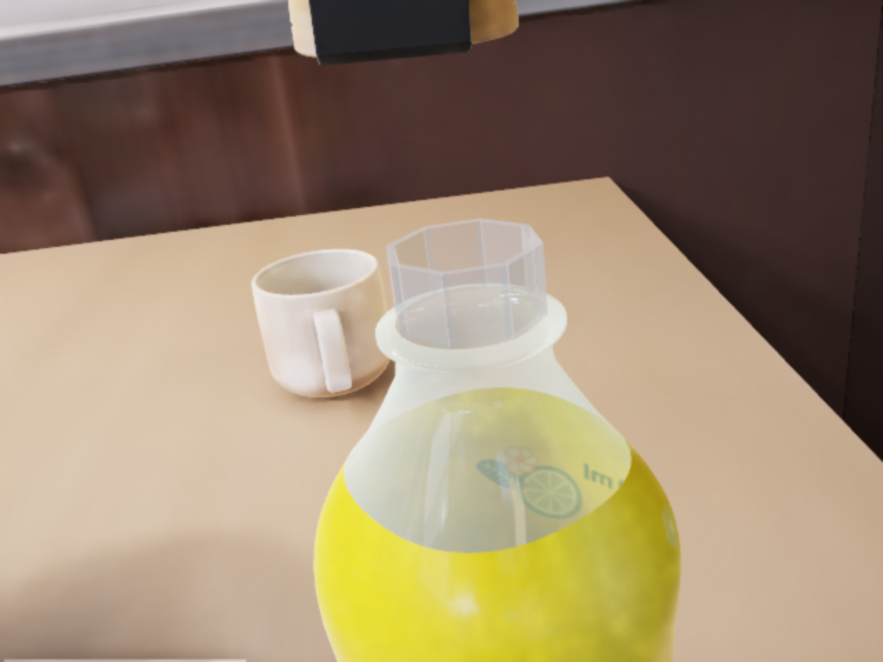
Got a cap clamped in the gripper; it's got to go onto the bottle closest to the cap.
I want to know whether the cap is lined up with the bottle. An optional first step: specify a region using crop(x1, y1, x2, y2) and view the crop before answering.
crop(210, 0, 650, 440)
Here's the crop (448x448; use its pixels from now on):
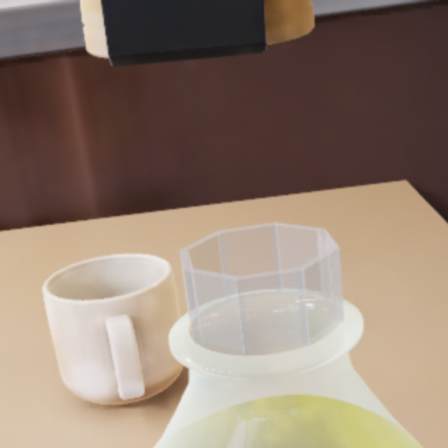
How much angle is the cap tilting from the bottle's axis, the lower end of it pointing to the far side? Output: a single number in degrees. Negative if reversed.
0
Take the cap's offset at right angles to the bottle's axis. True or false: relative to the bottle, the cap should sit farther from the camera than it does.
True
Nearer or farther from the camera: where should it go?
farther
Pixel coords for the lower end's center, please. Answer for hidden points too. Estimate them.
(200, 40)
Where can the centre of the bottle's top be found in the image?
(257, 249)
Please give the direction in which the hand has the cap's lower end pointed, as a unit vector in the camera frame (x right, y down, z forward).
[0.09, 0.90, 0.42]
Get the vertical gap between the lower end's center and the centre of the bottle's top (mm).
32.6
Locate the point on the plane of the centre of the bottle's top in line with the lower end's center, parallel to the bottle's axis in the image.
(227, 260)
